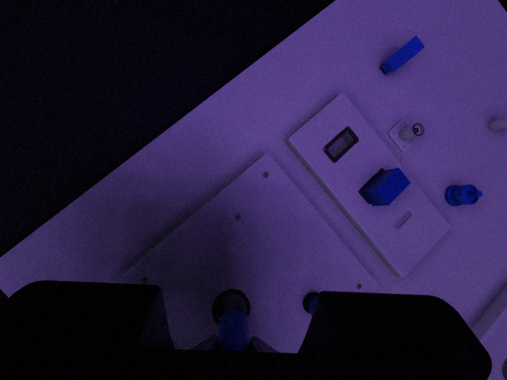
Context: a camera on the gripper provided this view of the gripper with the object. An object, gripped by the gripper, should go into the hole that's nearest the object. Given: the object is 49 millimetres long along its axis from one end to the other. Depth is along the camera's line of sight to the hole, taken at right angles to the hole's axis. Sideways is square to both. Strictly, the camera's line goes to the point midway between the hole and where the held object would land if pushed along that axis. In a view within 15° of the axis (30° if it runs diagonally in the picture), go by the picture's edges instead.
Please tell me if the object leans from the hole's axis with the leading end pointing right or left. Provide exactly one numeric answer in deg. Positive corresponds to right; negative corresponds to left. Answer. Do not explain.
+10
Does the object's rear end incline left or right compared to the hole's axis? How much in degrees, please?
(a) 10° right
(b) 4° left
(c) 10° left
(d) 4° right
c
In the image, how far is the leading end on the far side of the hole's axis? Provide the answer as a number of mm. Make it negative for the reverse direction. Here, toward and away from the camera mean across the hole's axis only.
+4.5
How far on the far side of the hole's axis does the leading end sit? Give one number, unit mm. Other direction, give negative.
+4.5
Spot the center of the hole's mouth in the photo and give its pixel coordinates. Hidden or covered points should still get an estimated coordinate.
(231, 309)
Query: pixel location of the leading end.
(234, 322)
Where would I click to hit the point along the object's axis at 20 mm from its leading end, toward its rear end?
(233, 337)
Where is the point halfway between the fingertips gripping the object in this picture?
(232, 343)
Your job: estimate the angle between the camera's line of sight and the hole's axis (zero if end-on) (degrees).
17
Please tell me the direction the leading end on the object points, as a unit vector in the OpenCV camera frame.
[-0.04, 0.01, 1.00]
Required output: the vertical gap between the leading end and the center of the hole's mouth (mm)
7.9
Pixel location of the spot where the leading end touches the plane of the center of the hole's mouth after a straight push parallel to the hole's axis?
(232, 317)
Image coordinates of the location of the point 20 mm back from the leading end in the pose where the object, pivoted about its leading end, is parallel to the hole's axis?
(240, 334)
